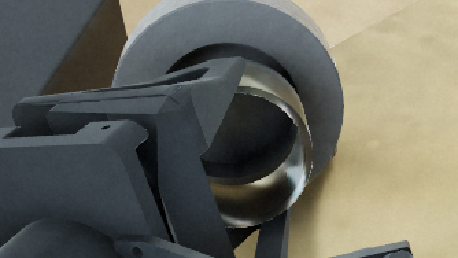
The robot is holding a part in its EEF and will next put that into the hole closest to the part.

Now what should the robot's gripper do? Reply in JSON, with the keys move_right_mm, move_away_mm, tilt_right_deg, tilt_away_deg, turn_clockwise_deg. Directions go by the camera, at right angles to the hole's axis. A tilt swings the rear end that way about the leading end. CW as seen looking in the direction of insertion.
{"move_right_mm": -2.2, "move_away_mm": -1.2, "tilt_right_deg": -1, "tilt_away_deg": 1, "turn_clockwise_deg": 0}
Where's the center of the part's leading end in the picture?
(233, 127)
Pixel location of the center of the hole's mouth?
(227, 112)
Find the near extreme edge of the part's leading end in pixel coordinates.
(233, 58)
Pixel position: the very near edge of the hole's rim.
(227, 42)
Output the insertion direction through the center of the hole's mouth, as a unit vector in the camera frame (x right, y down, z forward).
[-0.05, -0.39, 0.92]
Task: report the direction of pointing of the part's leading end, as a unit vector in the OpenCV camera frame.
[-0.07, -0.37, 0.93]
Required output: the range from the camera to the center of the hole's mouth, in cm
36.7 cm
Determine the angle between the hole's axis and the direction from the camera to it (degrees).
23 degrees
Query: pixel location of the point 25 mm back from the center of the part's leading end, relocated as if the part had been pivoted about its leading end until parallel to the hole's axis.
(233, 155)
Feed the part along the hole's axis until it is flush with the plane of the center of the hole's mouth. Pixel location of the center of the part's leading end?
(233, 115)
